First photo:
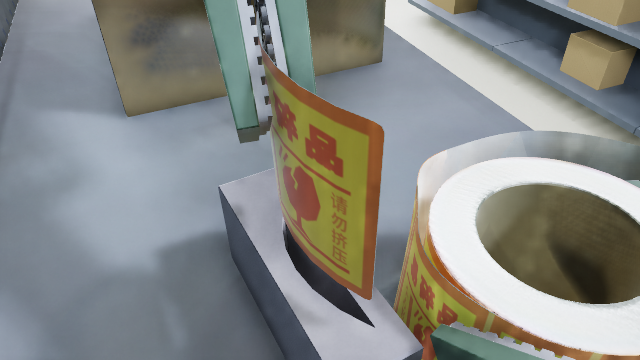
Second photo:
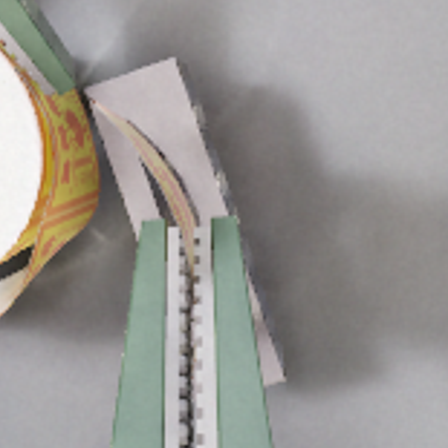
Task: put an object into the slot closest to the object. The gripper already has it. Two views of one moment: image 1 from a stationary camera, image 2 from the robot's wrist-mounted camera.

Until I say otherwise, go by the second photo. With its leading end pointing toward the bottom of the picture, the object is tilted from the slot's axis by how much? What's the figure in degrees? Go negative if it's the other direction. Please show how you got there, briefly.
Leading end at (177, 221)
50 mm back along its center line: (160, 236)
If it were straight, that would be at (152, 262)
The difference has a component of 25.8 px toward the top of the picture
At about 5.84 px/mm, that's 25.8 / 5.84 = 4.4 mm
Its back end leans asin(4.4 / 50) = 5° that way, so its leading end points toward the bottom of the picture
Answer: 5
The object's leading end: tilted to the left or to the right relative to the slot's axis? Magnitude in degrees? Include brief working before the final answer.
Leading end at (177, 221)
50 mm back along its center line: (160, 236)
If it were straight, that would be at (152, 262)
The difference has a component of 8.3 px to the right
At about 5.93 px/mm, that's 8.3 / 5.93 = 1.4 mm
Its back end leans asin(1.4 / 50) = 2° that way, so its leading end points to the left
Answer: left, 2°
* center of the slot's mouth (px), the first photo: (309, 263)
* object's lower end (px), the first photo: (307, 234)
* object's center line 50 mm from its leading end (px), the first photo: (293, 70)
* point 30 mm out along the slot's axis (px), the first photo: (305, 180)
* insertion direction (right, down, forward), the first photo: [0.02, 0.78, 0.62]
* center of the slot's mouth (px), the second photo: (180, 217)
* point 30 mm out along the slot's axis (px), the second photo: (168, 236)
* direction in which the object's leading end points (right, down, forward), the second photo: [0.03, -0.03, 1.00]
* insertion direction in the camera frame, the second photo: [0.06, -0.12, 0.99]
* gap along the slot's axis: 12.0 mm
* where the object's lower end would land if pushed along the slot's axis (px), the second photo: (182, 214)
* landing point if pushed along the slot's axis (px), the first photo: (308, 264)
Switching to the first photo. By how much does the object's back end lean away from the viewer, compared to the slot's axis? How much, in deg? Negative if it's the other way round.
-5
